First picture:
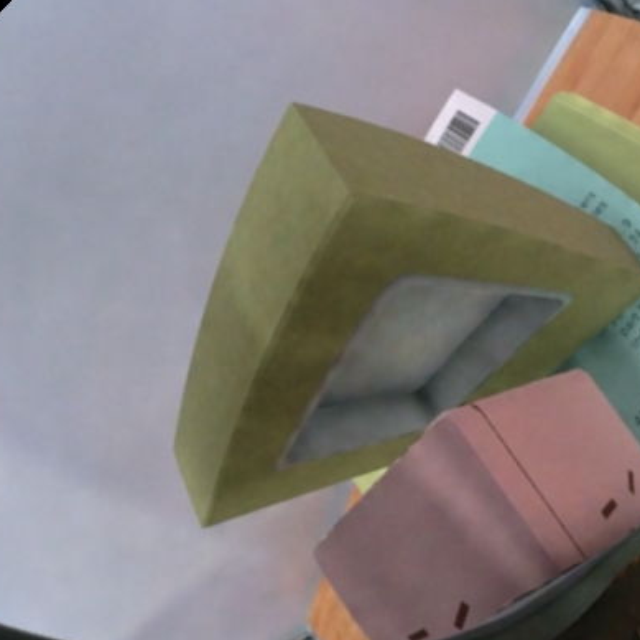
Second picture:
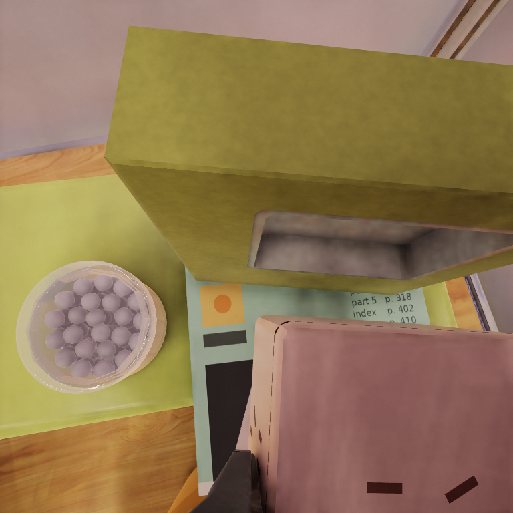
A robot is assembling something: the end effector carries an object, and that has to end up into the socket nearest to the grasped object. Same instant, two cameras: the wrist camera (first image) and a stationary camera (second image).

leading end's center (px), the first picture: [445, 454]
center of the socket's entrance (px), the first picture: [424, 378]
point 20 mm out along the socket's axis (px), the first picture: [463, 443]
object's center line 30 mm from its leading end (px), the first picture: [520, 560]
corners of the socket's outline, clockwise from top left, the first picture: [397, 284], [568, 300], [438, 424], [279, 467]
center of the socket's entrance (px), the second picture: [358, 256]
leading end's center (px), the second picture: [368, 322]
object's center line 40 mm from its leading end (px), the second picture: [367, 475]
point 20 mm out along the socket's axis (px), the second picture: [358, 319]
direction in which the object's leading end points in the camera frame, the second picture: [0.06, -0.99, 0.15]
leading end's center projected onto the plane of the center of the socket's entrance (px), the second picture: [367, 250]
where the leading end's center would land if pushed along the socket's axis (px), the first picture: [402, 381]
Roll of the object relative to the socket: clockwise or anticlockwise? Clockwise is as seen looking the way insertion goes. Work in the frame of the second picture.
clockwise
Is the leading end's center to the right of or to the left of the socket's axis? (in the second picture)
right
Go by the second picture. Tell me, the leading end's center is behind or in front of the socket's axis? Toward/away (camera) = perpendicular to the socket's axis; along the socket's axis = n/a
in front
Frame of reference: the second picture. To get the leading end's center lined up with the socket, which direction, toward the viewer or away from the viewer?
away
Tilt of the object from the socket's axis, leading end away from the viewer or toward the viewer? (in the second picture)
toward
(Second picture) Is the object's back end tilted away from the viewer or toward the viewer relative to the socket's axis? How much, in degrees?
away, 5°
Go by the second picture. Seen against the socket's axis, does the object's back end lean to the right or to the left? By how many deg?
left, 1°
